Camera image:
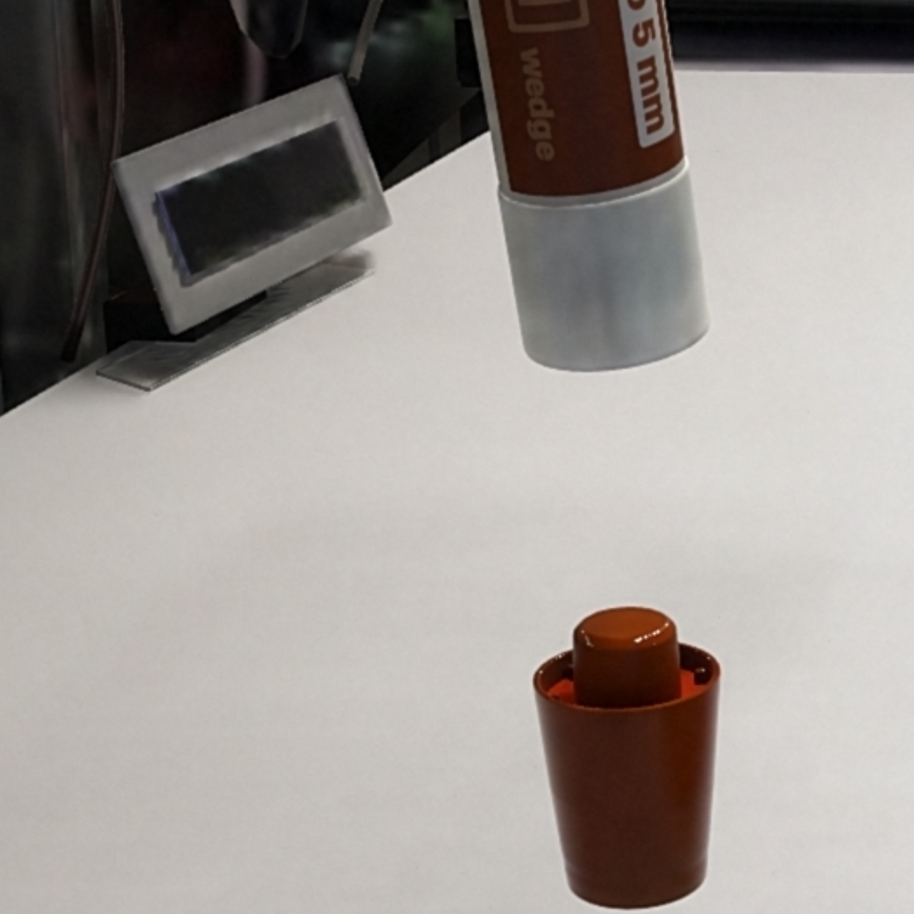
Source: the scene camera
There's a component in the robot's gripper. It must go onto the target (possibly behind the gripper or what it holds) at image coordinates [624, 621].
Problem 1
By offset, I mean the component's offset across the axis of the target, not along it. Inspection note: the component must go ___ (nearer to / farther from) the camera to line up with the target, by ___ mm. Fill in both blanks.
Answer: Farther from, 3.7 mm
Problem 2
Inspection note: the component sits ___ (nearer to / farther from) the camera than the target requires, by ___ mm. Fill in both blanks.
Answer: Nearer to, 3.7 mm
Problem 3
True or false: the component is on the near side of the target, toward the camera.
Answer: True
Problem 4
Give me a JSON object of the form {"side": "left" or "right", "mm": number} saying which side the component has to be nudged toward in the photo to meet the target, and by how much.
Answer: {"side": "left", "mm": 0.6}
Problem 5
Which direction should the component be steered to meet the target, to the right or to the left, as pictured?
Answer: It should be steered to the left.
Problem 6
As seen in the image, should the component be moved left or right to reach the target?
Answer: Left
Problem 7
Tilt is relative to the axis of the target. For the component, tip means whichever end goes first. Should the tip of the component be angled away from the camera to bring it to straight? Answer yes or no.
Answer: no
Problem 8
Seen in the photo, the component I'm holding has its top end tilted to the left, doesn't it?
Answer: Yes
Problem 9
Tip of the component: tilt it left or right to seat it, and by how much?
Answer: Left by 6°
